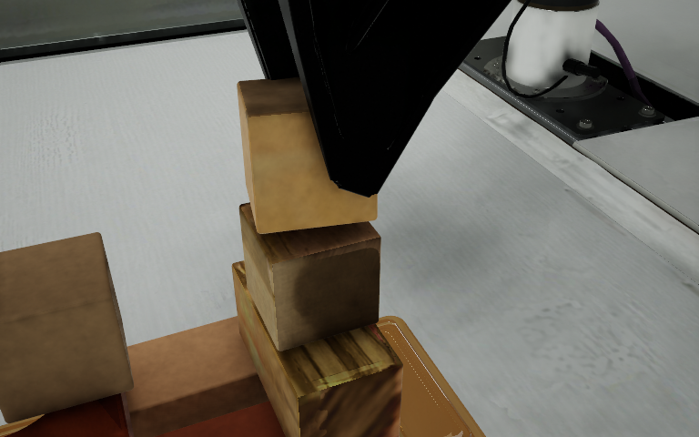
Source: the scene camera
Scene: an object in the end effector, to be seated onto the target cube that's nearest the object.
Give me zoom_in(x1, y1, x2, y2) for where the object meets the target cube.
zoom_in(170, 20, 440, 290)
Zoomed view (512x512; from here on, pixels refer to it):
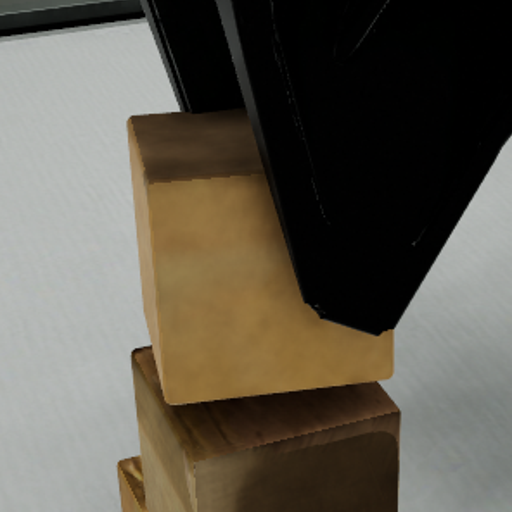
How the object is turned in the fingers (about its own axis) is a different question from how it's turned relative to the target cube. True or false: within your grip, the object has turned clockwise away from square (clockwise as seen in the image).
True
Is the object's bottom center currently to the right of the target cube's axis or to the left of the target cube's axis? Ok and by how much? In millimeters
right, 0.4 mm
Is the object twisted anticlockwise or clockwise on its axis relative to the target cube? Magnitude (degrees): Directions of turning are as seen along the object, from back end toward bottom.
clockwise, 10 deg
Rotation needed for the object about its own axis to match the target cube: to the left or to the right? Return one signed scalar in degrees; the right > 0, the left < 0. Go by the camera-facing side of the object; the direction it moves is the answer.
10
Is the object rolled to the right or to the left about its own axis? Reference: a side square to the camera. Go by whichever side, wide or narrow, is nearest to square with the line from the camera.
right
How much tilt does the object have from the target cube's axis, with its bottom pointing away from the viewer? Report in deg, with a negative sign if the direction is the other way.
-7
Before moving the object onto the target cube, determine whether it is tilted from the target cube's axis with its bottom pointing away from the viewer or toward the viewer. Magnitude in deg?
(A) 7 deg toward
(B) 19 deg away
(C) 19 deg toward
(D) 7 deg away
A
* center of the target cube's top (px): (261, 376)
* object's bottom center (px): (262, 346)
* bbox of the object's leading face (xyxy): [143, 294, 395, 409]
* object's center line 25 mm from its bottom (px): (254, 166)
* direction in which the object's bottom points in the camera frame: [0.02, 0.89, 0.45]
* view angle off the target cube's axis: 57 deg
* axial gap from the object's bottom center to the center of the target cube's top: 4.7 mm
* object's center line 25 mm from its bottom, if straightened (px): (254, 175)
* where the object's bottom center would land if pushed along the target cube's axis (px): (264, 376)
